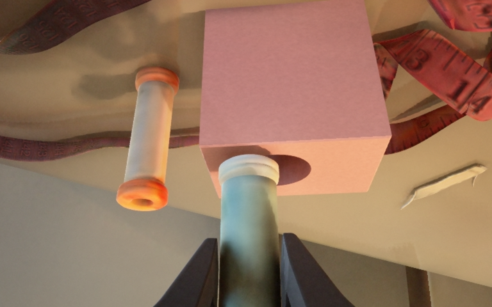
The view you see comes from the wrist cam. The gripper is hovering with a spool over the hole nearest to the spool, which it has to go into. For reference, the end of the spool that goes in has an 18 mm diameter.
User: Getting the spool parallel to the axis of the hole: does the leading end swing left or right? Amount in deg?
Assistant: left, 0.5°
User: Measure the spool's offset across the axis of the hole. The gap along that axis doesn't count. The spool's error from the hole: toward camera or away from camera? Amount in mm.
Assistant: Toward camera, 10 mm.
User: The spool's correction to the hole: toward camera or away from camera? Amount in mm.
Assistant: Away from camera, 10 mm.
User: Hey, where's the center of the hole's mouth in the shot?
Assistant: (275, 171)
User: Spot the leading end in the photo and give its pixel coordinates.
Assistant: (248, 166)
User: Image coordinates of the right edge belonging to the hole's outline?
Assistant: (311, 170)
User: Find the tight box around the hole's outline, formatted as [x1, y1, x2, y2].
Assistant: [239, 154, 311, 185]
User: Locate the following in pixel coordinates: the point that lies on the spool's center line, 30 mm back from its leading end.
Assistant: (249, 266)
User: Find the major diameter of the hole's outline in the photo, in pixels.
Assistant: 72 px
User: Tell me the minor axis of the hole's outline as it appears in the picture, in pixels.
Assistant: 31 px
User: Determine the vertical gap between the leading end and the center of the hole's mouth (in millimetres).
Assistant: 3 mm
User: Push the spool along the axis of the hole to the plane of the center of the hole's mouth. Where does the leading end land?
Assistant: (248, 158)
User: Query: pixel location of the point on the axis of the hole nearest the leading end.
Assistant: (275, 179)
